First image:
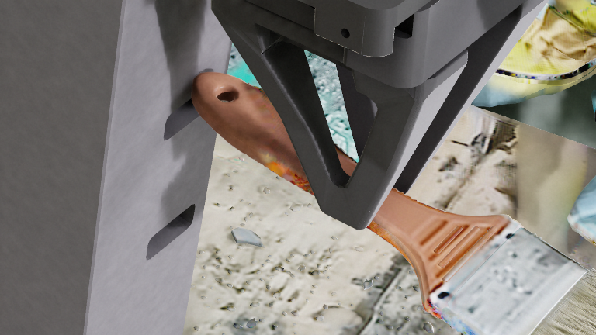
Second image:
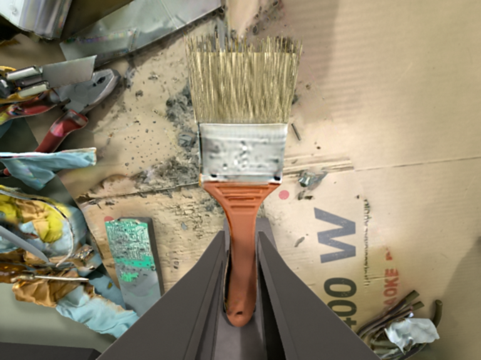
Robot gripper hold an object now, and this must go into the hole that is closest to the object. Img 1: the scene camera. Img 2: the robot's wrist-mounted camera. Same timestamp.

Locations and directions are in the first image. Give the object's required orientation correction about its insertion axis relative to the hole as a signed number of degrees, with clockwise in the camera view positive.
5°
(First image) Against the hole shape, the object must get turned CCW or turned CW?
CW
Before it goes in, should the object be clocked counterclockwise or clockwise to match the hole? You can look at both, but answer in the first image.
clockwise
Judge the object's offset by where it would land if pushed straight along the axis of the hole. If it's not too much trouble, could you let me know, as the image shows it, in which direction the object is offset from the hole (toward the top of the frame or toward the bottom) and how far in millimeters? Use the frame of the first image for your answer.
Toward the top of the frame, 8.2 mm
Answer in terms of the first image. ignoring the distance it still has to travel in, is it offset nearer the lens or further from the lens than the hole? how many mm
nearer the lens, 8.6 mm
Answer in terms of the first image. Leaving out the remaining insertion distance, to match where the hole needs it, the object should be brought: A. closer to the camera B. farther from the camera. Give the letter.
B
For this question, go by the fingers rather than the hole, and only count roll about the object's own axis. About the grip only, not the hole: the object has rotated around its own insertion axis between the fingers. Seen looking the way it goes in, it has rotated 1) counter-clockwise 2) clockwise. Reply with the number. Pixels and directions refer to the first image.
1
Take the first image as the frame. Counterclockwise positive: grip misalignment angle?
+7°
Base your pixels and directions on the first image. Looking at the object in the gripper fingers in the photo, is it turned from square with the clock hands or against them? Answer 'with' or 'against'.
against
